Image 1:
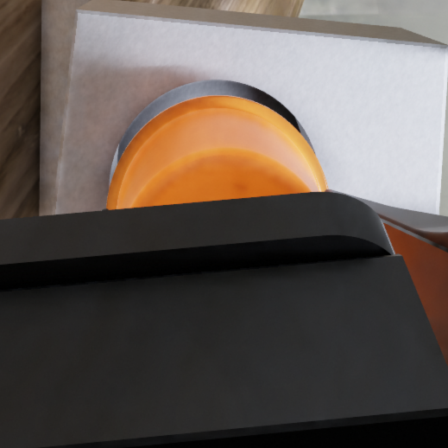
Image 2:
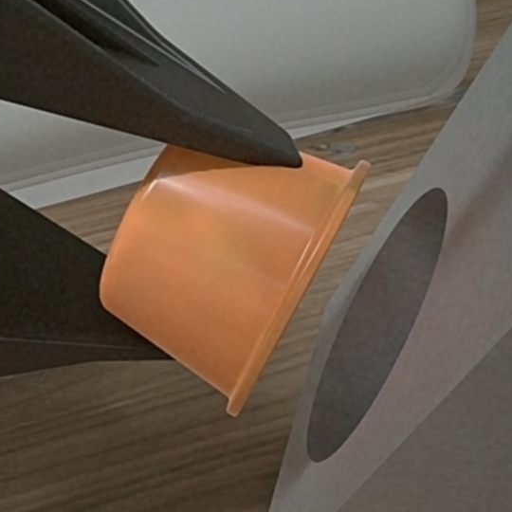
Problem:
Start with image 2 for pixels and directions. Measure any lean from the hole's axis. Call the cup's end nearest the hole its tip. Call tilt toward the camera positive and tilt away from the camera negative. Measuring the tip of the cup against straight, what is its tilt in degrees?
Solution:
+6°
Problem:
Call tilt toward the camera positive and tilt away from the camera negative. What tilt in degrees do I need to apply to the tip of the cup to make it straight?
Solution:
-6°
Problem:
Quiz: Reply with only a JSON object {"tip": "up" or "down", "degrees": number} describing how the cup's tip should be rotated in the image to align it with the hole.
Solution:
{"tip": "up", "degrees": 4}
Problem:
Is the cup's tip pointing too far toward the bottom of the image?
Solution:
Yes
